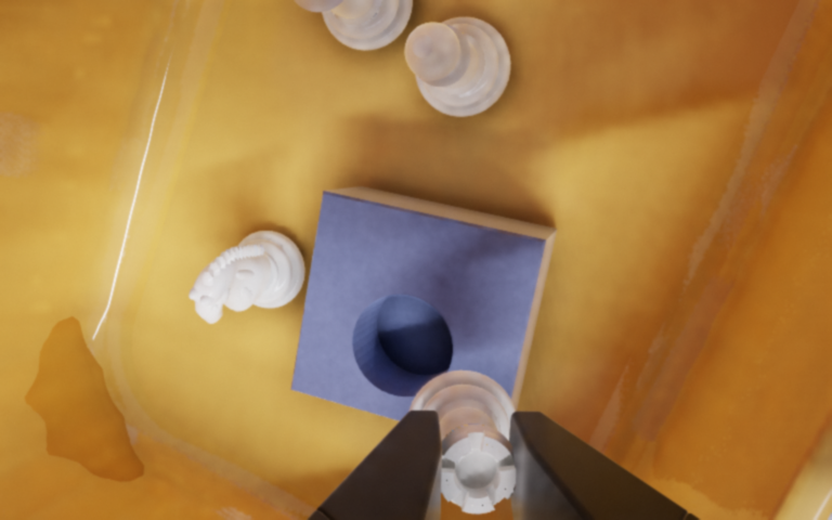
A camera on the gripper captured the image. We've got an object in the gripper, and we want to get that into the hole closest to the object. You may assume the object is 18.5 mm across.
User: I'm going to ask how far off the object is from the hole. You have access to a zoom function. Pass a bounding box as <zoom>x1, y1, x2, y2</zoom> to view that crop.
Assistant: <zoom>280, 80, 720, 520</zoom>
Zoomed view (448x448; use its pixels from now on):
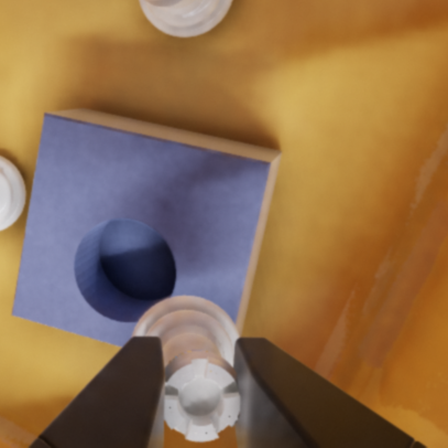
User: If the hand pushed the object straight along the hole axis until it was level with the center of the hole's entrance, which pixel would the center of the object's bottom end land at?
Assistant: (207, 312)
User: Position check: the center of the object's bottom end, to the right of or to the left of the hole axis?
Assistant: Right
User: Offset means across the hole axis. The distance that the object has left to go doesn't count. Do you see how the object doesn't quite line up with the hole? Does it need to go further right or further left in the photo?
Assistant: It needs to go further left.
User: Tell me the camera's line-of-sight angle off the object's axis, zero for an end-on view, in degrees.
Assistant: 14.4°
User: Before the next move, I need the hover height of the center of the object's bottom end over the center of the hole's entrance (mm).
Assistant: 21 mm
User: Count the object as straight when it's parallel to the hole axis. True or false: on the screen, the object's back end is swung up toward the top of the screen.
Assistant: True
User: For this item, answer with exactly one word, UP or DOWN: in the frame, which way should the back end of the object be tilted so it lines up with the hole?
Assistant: DOWN
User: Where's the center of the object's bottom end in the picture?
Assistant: (184, 349)
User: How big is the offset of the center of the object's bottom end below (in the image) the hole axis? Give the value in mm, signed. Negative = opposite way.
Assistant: 7
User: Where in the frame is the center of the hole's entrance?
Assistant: (124, 270)
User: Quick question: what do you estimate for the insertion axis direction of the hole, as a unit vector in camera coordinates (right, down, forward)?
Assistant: [0.27, -0.13, 0.95]
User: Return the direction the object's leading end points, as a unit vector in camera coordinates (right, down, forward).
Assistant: [-0.02, -0.03, 1.00]
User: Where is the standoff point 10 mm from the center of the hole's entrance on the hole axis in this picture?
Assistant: (108, 283)
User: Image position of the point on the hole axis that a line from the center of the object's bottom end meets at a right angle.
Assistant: (89, 299)
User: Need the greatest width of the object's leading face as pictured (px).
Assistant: 110 px
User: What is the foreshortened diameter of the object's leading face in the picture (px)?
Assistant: 109 px
